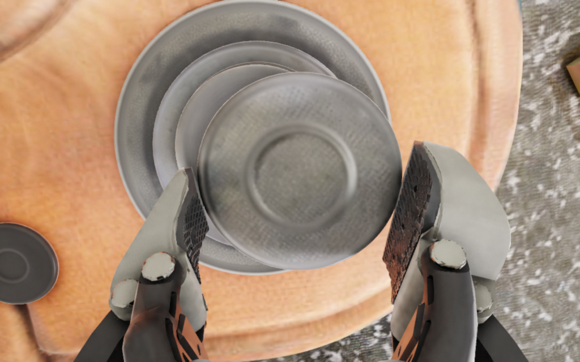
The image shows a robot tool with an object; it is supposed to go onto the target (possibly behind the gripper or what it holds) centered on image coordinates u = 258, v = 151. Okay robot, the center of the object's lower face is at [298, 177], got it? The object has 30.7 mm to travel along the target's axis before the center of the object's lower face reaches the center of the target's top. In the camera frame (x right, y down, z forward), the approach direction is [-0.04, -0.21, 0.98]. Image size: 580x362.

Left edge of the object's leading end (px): [198, 176]
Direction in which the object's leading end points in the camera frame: [0.03, -0.28, 0.96]
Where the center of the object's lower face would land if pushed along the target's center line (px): [294, 164]
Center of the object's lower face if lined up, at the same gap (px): [255, 162]

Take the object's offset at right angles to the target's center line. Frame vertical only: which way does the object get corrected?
Toward the top

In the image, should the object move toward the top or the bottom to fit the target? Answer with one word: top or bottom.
top

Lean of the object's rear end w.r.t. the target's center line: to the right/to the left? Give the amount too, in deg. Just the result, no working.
Left, 4°

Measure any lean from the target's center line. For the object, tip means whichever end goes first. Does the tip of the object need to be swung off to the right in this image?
No.

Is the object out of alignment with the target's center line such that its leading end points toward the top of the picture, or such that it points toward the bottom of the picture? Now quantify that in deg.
Up, 4°

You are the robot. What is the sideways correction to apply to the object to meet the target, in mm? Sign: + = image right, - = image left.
-16 mm

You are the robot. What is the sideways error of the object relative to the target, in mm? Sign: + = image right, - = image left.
+16 mm
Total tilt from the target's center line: 6°
